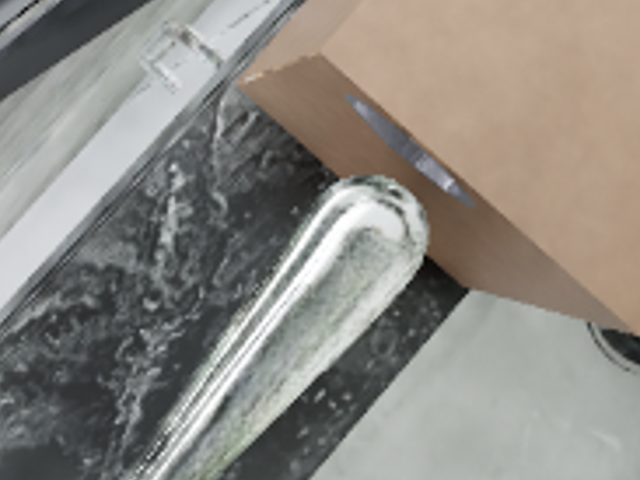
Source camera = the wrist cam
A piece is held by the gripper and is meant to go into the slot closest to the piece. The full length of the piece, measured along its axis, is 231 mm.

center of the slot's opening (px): (409, 150)
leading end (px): (407, 191)
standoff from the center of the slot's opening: 8.6 mm
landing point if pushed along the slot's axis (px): (437, 155)

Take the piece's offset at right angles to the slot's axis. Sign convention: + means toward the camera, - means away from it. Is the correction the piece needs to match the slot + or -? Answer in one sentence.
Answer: The correction is -.

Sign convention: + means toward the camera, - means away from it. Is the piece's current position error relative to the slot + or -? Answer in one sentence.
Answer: The error is +.

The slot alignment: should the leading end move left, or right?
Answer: left
